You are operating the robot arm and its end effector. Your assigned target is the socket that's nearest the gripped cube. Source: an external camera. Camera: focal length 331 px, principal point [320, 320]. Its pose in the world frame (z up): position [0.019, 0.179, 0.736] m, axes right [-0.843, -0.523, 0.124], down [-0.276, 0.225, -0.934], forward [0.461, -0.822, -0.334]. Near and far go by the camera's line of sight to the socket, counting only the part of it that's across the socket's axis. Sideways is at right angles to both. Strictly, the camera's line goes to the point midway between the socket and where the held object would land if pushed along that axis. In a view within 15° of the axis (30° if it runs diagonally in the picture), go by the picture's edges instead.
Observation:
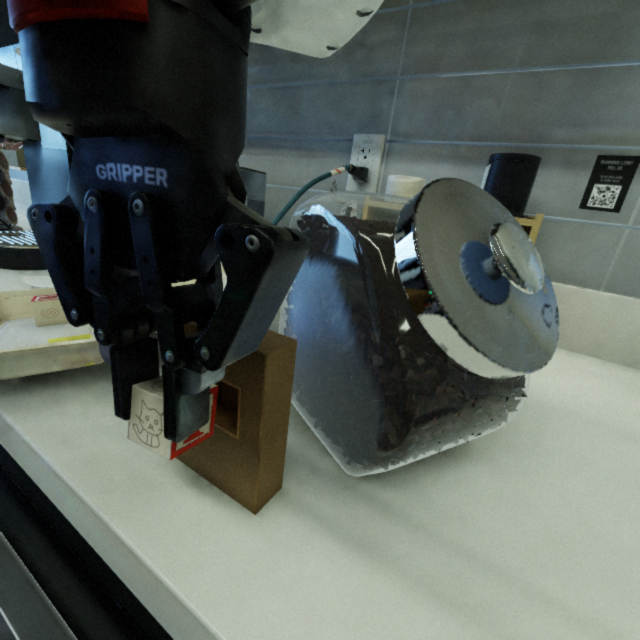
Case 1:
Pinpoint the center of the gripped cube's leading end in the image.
[195, 402]
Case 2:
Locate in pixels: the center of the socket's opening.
[218, 402]
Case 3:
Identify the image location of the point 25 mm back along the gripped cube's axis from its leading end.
[157, 418]
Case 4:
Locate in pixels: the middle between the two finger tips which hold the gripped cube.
[163, 419]
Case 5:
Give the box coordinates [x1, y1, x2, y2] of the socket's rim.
[199, 370, 238, 436]
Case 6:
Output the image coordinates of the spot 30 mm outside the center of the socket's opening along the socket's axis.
[172, 428]
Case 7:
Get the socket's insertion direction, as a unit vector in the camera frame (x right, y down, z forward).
[0.52, -0.22, 0.82]
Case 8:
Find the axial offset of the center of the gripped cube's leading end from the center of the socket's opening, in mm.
10.4 mm
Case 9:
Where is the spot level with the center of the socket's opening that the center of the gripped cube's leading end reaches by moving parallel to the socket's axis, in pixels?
[210, 394]
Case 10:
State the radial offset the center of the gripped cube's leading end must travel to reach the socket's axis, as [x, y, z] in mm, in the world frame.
[-6.8, 0.0, -2.5]
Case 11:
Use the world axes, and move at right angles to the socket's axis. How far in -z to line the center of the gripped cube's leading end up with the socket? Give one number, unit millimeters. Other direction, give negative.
2.5
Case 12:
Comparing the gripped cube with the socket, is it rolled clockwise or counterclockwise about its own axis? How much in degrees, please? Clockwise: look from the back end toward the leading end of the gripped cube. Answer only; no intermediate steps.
counterclockwise, 2 degrees
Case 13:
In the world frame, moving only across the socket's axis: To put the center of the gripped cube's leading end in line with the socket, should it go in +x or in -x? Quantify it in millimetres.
-x, 6.8 mm
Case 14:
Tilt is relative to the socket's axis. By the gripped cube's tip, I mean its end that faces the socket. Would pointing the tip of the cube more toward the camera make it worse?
No
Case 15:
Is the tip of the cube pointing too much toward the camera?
No
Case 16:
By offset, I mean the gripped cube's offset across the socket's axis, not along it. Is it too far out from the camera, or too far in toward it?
Too far out from the camera, 3.4 mm.
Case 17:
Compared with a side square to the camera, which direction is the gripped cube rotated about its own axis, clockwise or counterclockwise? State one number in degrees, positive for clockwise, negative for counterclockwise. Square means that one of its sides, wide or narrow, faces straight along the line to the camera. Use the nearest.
36
